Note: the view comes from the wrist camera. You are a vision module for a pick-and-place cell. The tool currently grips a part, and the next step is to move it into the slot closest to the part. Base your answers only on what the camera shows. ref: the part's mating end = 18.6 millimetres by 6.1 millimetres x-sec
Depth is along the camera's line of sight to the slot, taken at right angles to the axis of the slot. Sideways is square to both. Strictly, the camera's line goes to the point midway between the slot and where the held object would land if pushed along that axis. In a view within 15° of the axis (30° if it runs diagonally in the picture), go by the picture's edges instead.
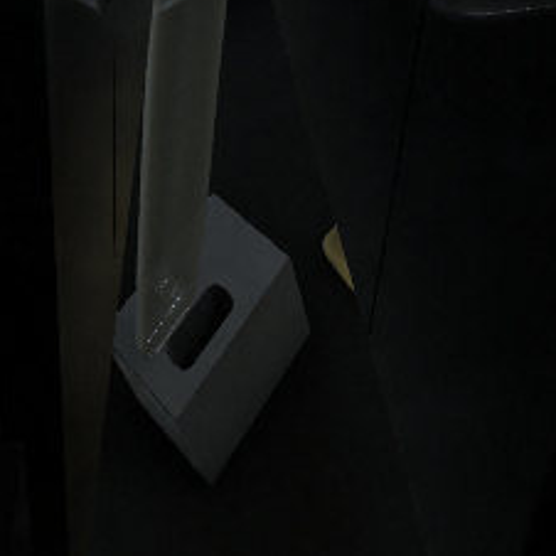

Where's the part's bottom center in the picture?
(165, 323)
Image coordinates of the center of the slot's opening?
(200, 325)
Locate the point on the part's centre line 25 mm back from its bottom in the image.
(169, 277)
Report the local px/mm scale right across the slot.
4.2
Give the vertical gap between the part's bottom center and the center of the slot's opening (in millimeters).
4
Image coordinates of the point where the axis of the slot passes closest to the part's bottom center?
(197, 319)
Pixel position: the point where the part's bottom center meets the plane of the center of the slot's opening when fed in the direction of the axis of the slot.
(168, 330)
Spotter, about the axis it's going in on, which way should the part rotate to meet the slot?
Clockwise
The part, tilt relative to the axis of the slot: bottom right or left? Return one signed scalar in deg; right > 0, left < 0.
-12
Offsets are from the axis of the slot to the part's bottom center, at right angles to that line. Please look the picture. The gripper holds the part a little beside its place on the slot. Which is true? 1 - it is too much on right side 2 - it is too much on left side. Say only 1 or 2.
2
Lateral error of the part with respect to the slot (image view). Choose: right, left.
Left
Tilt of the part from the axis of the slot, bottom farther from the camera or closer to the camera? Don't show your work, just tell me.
Farther
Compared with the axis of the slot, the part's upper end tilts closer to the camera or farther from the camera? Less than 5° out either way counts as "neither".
Closer
